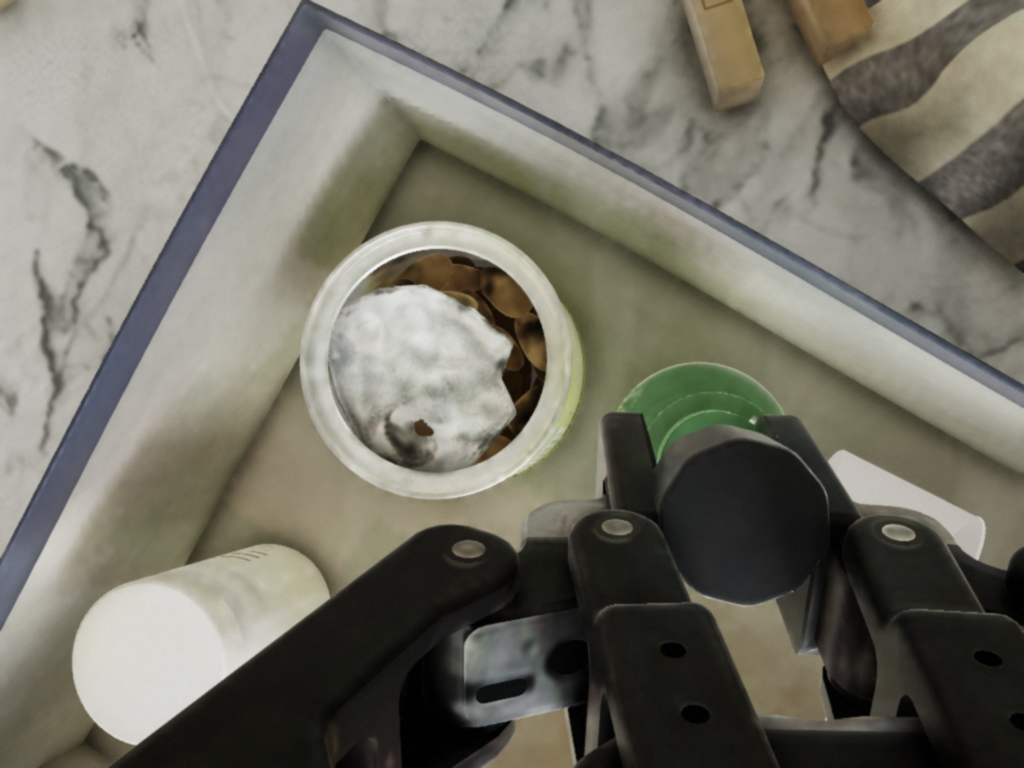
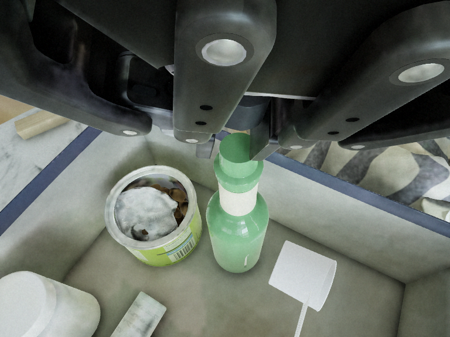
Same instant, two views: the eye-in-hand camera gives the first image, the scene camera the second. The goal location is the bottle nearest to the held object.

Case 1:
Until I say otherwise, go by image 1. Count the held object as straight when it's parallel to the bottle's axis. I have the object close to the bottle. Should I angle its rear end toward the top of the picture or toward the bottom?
Top

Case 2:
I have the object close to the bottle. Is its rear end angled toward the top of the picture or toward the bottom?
Bottom

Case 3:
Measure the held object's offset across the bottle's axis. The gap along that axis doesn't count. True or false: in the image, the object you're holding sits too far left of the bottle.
True

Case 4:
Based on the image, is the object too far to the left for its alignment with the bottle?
Yes

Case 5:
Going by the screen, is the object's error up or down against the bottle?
The error is down on the screen.

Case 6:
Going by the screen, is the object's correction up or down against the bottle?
The correction is up on the screen.

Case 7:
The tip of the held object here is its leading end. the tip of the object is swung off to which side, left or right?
left
